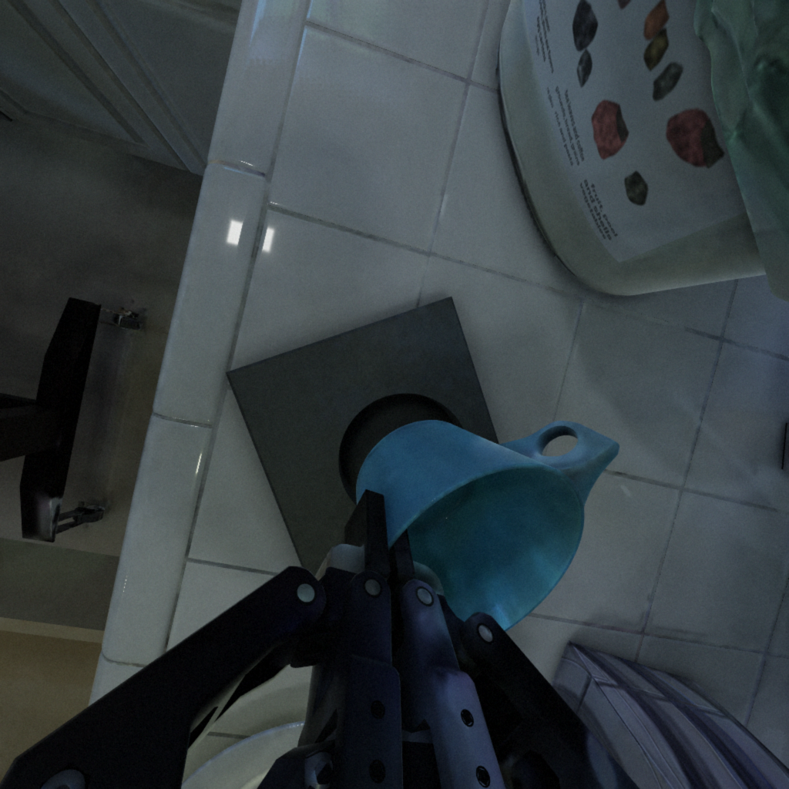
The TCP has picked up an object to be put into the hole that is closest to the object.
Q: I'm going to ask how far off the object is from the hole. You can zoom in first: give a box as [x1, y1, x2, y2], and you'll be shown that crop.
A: [220, 330, 560, 670]
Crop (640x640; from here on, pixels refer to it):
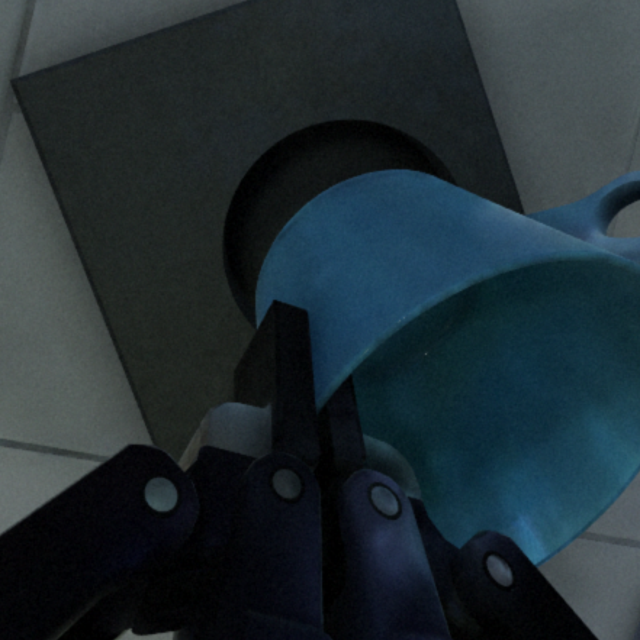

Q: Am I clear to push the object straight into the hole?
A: No. Swing the object's tail end 15° left and 20° up in the image, pivoting on its leading end. Move the object 2.4 mm left and 3.5 mm up in the image. Then guide it straight in.

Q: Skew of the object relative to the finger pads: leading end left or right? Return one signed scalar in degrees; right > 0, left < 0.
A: -14

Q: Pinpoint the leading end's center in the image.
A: [368, 272]

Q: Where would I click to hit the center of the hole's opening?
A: [349, 244]

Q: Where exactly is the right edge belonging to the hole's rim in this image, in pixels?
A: [470, 240]

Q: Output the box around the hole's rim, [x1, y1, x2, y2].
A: [222, 119, 470, 365]

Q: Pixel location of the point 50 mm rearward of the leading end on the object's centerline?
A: [459, 400]

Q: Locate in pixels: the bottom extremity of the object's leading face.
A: [350, 364]

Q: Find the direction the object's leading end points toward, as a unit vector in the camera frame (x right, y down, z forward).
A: [-0.36, -0.40, 0.84]

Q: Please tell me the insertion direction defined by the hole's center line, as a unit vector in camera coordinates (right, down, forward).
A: [-0.12, -0.06, 0.99]

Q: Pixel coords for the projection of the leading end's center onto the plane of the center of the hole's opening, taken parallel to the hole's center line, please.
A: [356, 254]

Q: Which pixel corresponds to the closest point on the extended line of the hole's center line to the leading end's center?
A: [359, 260]

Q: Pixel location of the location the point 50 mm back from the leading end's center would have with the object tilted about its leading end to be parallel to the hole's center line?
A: [410, 336]
